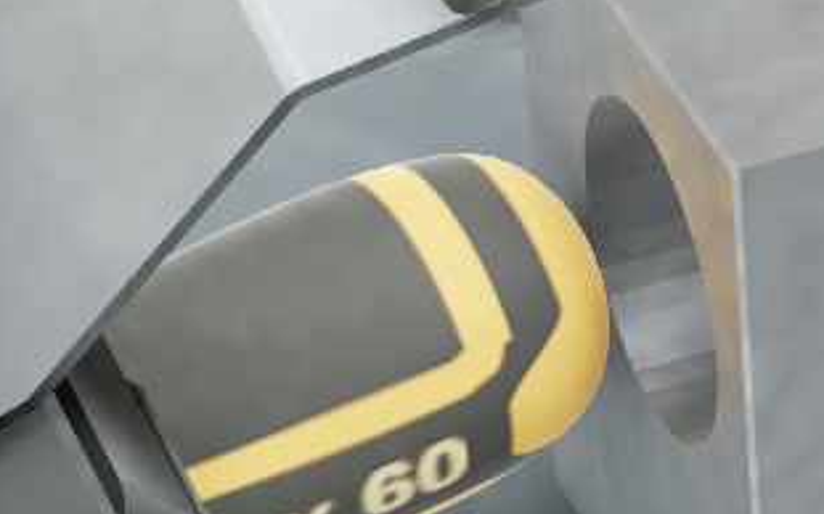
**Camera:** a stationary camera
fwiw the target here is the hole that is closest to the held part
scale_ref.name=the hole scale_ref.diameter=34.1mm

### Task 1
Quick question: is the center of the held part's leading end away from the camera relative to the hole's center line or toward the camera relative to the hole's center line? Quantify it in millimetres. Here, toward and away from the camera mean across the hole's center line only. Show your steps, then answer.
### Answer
Leading end at (583, 259), hole at (650, 271)
Gap along the axis ≈ 1.8 mm
Pushed straight in, it lands at (601, 254)
Its miss has a component of 42.7 px away from the camera
Scale that way ≈ 2.81 px/mm
Offset = 42.7 / 2.81 = 15.2 mm
=> 15.2 mm away
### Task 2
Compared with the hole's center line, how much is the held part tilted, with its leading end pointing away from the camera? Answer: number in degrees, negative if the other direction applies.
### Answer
3
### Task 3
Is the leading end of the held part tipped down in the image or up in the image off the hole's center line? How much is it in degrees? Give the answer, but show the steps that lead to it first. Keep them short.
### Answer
Leading end at (583, 259)
30 mm back along its center line: (303, 377)
If it were straight, that would be at (286, 339)
The difference has a component of 41.7 px down in the image
At about 10.63 px/mm, that's 41.7 / 10.63 = 3.9 mm
Its back end leans asin(3.9 / 30) = 7° that way, so its leading end points up in the image
=> 7° up
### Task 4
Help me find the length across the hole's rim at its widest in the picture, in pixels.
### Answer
365
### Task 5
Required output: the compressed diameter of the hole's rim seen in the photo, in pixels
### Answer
97
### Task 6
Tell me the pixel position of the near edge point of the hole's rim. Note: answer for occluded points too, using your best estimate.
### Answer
(698, 258)
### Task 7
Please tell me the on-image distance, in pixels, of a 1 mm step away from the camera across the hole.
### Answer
2.9
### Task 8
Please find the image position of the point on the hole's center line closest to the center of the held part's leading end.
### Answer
(631, 276)
